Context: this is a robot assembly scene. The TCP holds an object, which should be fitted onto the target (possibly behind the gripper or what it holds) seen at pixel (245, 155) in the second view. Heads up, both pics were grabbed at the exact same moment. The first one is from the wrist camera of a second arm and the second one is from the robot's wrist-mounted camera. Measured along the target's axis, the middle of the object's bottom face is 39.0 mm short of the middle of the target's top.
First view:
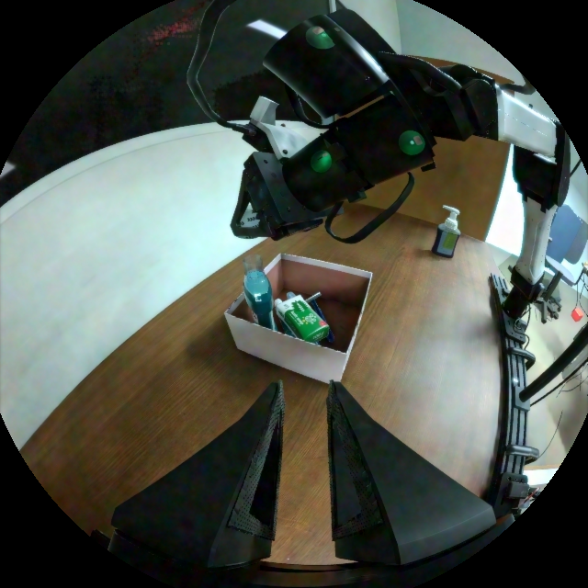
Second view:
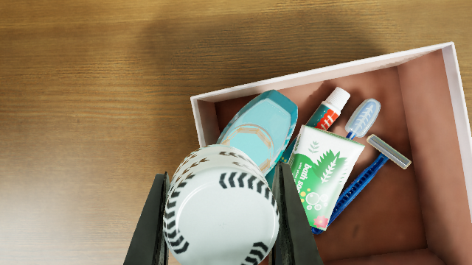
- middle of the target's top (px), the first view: [252, 258]
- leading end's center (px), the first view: [247, 234]
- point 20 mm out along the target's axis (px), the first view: [250, 245]
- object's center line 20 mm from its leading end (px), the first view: [248, 218]
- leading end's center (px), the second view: [217, 187]
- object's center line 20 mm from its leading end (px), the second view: [219, 206]
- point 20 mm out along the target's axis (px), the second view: [241, 162]
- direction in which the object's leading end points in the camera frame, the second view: [-0.10, -0.12, 0.99]
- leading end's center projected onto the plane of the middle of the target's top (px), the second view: [230, 168]
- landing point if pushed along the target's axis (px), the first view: [251, 262]
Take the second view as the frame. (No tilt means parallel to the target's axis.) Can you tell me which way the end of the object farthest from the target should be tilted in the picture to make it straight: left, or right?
Left
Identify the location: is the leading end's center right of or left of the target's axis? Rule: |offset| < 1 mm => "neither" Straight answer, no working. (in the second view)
left
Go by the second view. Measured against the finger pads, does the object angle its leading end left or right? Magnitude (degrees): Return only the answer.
0°
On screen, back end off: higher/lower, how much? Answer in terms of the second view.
Lower, 3°
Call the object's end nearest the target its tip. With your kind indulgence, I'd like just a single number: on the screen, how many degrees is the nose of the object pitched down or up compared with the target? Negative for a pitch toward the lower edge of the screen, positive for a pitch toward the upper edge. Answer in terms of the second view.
+3°
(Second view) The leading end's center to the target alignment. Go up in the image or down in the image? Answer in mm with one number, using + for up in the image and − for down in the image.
6.3
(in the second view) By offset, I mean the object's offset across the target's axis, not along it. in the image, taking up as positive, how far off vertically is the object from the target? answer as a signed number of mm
-6.3 mm
